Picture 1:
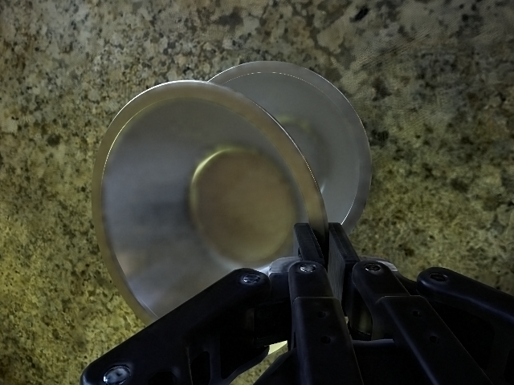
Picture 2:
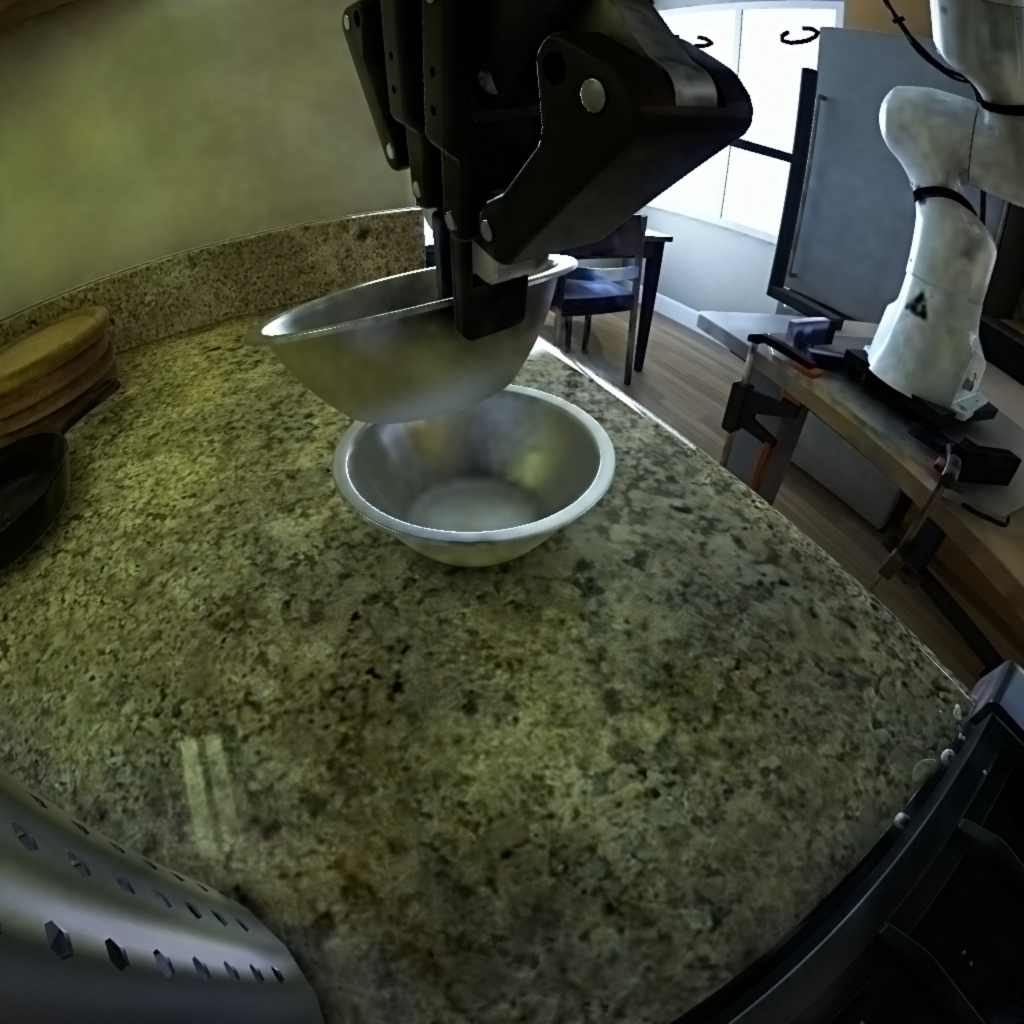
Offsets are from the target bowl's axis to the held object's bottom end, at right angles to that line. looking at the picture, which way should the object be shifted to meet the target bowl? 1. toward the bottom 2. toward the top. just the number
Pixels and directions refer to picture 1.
2
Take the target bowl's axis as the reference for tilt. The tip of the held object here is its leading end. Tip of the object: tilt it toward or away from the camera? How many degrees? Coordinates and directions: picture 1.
Away, 13°
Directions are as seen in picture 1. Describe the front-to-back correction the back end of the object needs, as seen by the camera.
Leaning toward the camera
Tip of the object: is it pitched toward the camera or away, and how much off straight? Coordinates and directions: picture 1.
Toward, 13°
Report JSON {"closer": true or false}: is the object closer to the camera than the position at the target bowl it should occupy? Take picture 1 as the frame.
{"closer": false}
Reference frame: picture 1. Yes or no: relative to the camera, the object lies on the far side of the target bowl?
Yes
